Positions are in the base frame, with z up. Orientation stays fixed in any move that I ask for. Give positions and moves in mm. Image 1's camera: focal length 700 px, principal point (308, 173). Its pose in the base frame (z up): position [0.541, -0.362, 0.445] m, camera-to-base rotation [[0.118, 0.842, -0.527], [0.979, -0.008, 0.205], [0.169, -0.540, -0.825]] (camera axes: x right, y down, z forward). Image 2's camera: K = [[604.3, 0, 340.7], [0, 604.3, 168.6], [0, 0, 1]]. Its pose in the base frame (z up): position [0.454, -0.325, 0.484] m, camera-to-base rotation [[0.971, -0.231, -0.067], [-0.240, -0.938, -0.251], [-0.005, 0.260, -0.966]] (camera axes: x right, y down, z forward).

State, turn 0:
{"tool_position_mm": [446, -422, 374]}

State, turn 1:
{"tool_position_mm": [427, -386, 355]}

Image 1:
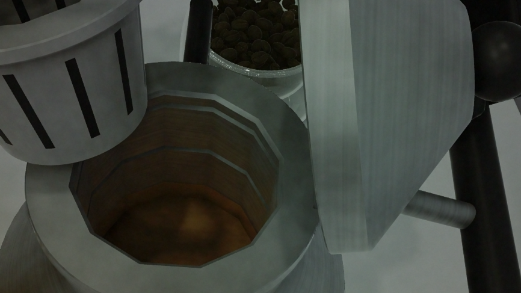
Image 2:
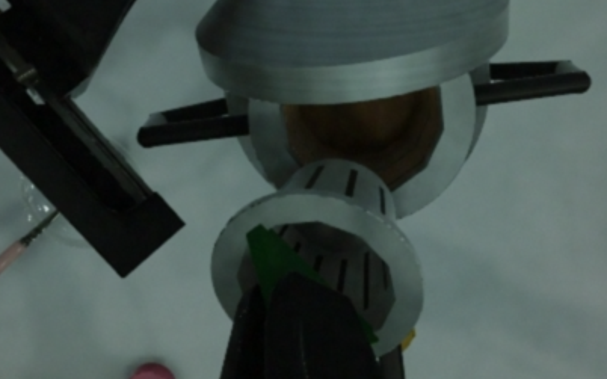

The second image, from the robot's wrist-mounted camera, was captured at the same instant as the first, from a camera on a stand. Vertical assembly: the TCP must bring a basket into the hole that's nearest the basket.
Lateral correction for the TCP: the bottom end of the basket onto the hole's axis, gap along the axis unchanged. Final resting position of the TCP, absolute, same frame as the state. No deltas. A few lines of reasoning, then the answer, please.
Now at [427, -386, 355]
Move by [13, 24, 0]
x: 427 + 13 = 440
y: -386 + 24 = -362
z: 355 + 0 = 355
=> [440, -362, 355]

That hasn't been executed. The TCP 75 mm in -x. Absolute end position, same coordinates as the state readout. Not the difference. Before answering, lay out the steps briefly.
Now at [427, -386, 355]
Move by [-75, 0, 0]
x: 427 - 75 = 352
y: -386 + 0 = -386
z: 355 + 0 = 355
=> [352, -386, 355]
